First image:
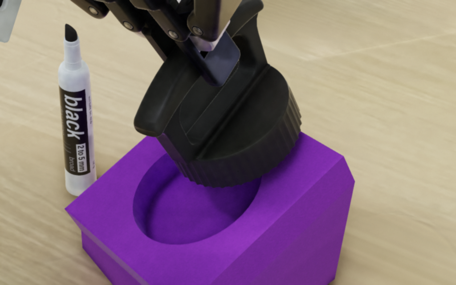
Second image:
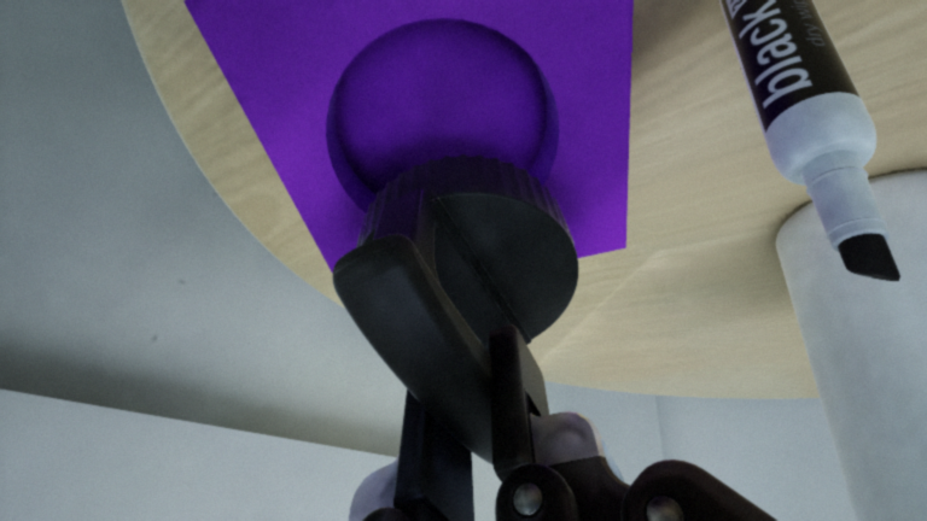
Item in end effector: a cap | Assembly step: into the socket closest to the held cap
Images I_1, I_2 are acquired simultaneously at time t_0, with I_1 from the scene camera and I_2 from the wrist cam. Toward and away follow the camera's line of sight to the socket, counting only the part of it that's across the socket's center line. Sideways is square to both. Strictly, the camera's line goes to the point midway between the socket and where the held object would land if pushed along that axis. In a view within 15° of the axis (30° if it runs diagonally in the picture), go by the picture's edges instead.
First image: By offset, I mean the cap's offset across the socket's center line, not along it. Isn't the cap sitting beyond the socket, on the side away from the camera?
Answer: Yes
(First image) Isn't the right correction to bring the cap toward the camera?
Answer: Yes
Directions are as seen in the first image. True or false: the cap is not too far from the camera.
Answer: False
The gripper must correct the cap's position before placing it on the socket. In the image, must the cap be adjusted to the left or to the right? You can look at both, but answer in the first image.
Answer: To the left
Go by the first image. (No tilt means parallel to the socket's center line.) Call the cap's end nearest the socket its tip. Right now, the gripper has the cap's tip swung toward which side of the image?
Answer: Left
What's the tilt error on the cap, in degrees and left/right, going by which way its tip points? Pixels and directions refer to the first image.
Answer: 2° left
